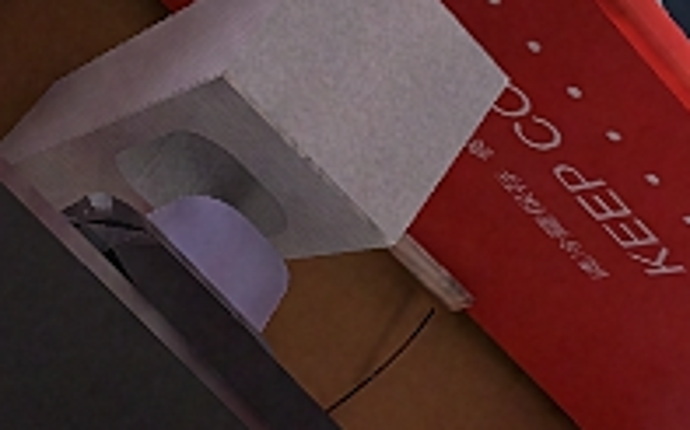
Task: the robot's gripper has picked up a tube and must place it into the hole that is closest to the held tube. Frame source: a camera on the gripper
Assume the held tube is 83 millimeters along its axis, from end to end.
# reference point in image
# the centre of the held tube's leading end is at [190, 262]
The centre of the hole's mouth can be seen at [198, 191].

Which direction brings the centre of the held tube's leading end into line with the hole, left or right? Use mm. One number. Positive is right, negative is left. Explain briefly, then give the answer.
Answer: Leading end at [190, 262], hole at [198, 191]
Gap along the axis ≈ 10.6 mm
Pushed straight in, it lands at [231, 210]
Its miss has a component of 37.6 px right
Scale that way ≈ 6.5 px/mm
Offset = 37.6 / 6.5 = 5.8 mm
=> -5.8

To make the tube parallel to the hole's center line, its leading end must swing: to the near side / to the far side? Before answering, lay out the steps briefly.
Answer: If it were straight, the tube would be seen about 71° from end-on
It's seen about 57° from end-on
Its rear end leans 71 - 57 = 14° to the near side, so its leading end points to the far side
=> Near side
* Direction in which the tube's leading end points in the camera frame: [0.46, -0.66, 0.60]
